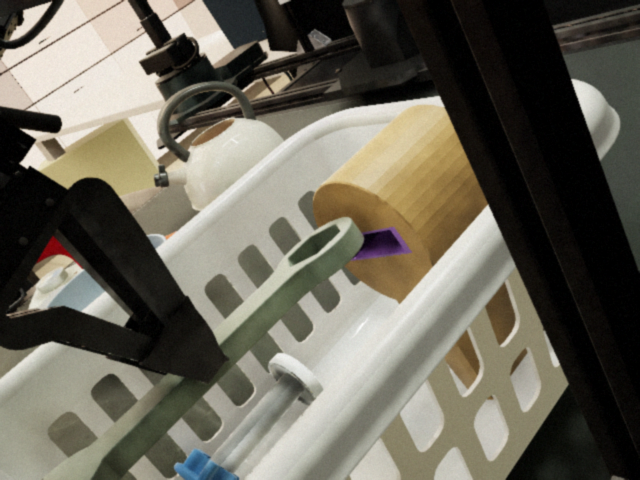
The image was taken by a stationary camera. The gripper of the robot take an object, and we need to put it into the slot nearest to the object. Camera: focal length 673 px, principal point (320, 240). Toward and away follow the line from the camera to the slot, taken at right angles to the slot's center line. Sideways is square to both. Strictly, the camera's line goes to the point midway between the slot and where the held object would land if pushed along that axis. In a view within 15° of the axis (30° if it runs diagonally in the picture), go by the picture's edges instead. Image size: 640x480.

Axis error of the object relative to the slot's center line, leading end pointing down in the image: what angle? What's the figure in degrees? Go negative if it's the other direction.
0
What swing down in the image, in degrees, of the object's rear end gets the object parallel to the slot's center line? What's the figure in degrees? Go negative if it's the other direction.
0
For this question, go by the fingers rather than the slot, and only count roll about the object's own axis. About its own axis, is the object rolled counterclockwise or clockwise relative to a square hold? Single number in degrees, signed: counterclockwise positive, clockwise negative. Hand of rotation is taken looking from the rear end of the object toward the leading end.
0
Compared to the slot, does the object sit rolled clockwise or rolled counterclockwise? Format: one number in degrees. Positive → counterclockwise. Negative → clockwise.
-1
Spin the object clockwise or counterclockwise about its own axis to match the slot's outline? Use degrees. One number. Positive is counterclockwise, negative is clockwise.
+1
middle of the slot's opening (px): (370, 245)
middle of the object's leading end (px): (349, 225)
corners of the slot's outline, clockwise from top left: (339, 239), (390, 229), (405, 251), (353, 258)
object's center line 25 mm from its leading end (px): (309, 264)
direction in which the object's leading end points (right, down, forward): [0.65, -0.62, 0.44]
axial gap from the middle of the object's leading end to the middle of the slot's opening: 2.8 mm
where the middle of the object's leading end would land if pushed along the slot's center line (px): (353, 221)
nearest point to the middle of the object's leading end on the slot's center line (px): (366, 249)
